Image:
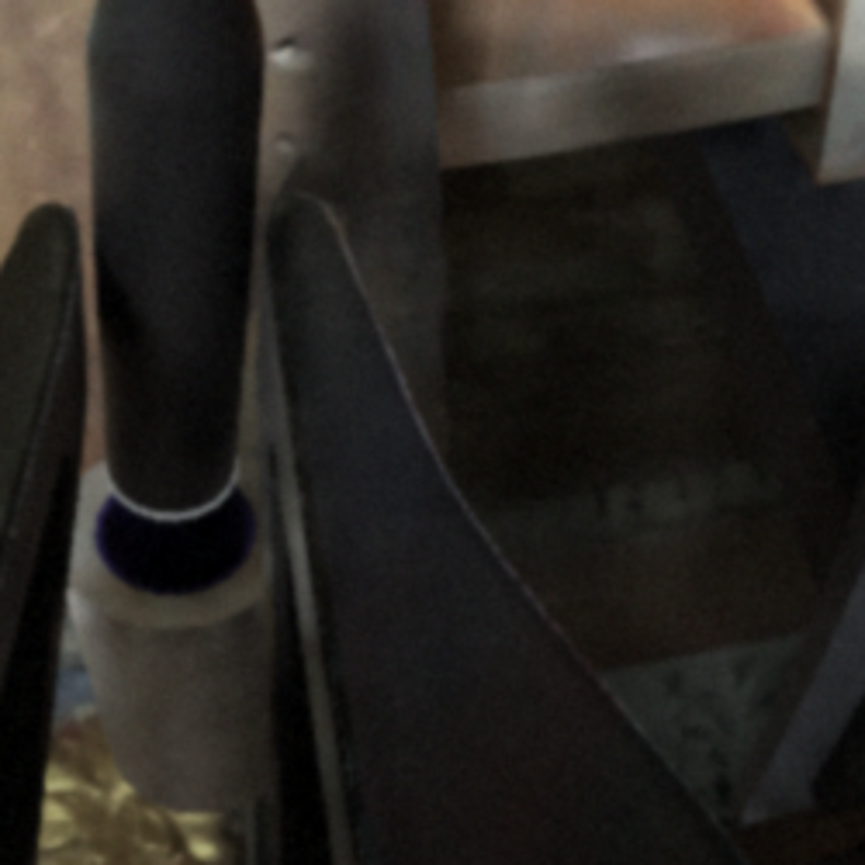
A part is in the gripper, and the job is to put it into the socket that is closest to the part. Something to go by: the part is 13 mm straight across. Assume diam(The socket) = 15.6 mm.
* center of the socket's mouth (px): (175, 529)
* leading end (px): (171, 477)
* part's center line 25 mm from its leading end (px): (172, 332)
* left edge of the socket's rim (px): (101, 536)
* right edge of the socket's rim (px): (248, 520)
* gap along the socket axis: 11.3 mm
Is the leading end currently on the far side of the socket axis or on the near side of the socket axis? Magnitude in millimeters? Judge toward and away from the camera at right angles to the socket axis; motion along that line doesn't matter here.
0.6 mm to the near side
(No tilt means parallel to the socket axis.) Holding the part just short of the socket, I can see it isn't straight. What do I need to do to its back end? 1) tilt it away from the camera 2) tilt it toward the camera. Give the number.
1
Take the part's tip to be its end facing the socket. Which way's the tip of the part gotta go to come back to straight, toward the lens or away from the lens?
Toward
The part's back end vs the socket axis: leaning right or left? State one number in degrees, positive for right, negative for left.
3.6
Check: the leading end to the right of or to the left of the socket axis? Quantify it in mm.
0.2 mm right
